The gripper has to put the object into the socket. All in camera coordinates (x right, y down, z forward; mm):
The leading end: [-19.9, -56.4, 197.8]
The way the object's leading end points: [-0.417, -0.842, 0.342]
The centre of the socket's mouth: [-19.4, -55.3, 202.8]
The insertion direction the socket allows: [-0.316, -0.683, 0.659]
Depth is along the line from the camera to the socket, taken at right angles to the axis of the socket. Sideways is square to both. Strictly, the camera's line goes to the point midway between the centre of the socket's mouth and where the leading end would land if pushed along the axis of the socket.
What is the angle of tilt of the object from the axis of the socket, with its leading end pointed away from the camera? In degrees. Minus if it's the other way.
-21

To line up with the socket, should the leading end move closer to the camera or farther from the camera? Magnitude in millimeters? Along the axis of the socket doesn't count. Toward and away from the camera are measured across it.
4.6 mm farther

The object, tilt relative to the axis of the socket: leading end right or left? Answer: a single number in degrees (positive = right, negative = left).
0
